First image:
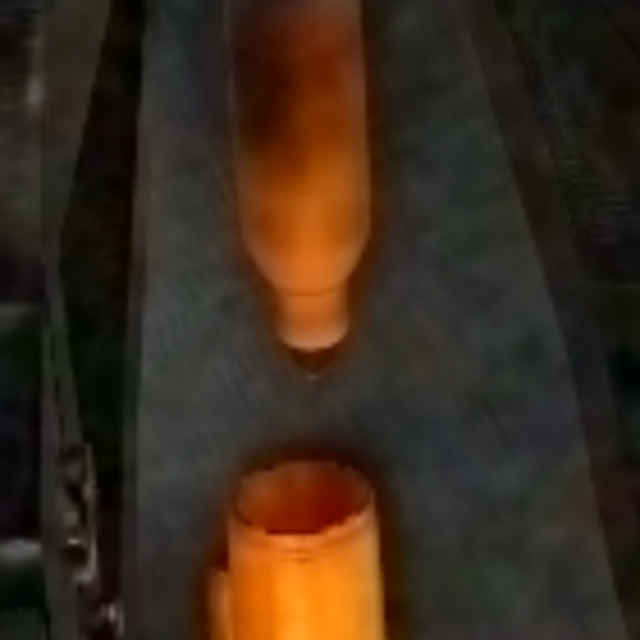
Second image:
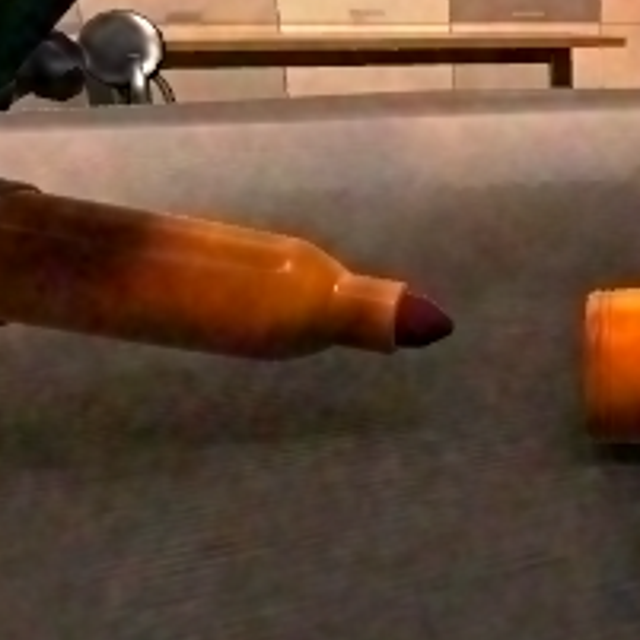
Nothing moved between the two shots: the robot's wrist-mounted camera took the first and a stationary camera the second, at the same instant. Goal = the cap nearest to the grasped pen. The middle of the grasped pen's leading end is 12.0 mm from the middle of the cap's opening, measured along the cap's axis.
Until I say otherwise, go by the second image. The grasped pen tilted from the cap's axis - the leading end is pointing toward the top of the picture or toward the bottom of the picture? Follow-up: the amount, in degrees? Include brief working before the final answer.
Leading end at (454, 328)
30 mm back along its center line: (99, 269)
If it were straight, that would be at (106, 332)
The difference has a component of 62.1 px toward the top of the picture
At about 11.59 px/mm, that's 62.1 / 11.59 = 5.4 mm
Its tail end leans asin(5.4 / 30) = 10° that way, so its leading end points toward the bottom of the picture
Answer: 10° down
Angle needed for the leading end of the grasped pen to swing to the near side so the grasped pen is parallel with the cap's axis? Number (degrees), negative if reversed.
4
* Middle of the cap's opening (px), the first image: (300, 497)
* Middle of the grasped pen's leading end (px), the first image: (315, 375)
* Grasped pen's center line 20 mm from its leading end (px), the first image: (302, 165)
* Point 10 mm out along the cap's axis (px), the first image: (293, 384)
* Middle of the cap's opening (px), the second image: (590, 365)
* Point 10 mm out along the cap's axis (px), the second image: (475, 367)
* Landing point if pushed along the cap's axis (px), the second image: (591, 326)
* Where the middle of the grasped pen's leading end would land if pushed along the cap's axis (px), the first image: (324, 513)
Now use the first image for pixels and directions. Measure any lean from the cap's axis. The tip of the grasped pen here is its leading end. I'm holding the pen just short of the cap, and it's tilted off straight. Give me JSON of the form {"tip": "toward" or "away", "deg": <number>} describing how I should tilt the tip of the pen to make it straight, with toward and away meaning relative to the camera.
{"tip": "toward", "deg": 11}
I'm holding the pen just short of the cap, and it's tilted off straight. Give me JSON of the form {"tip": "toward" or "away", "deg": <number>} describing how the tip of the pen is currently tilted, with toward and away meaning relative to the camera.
{"tip": "away", "deg": 11}
